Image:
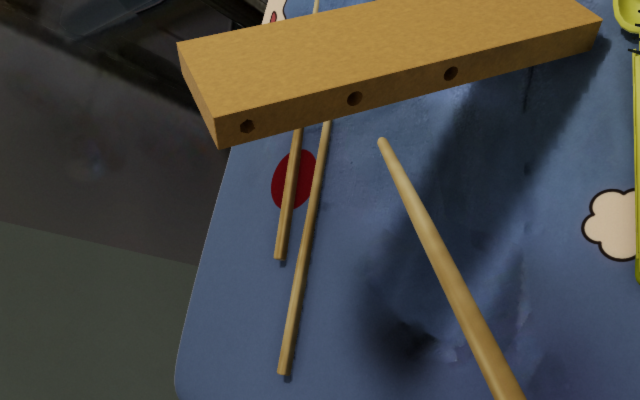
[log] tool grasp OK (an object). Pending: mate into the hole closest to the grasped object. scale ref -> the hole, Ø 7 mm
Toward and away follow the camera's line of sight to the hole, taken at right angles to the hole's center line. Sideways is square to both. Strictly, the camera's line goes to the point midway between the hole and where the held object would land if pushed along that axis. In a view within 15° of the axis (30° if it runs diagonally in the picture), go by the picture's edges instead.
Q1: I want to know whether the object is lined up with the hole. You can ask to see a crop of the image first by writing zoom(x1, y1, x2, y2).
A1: zoom(280, 70, 420, 210)
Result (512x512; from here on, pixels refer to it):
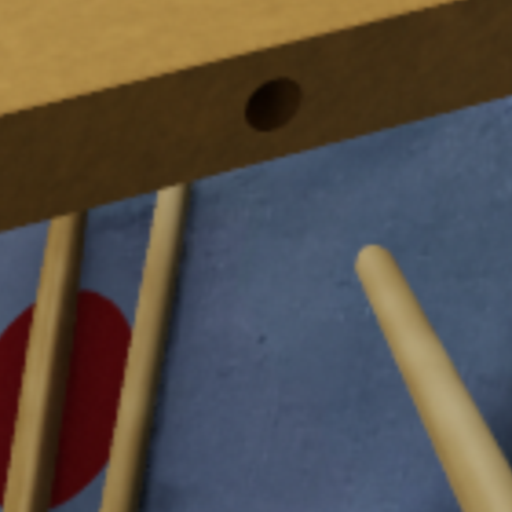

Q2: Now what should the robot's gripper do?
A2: Tilt the object's tail end 6.3° right and 14.9° to the far side, pivoting on its leading end. Move the object 1.7 mm right and 5.0 mm to the far side. Then slide it straight in.

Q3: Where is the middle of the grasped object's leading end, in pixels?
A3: [371, 256]

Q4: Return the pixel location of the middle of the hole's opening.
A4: [273, 104]

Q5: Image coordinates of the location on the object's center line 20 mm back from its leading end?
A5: [425, 366]

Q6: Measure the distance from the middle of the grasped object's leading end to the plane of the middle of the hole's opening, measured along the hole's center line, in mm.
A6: 30.8

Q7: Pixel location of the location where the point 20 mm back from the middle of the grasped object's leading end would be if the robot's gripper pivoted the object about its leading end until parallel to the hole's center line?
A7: [468, 383]

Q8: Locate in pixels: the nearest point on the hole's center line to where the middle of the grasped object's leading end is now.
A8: [404, 271]

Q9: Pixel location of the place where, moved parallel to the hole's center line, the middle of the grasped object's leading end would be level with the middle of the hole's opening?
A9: [241, 89]
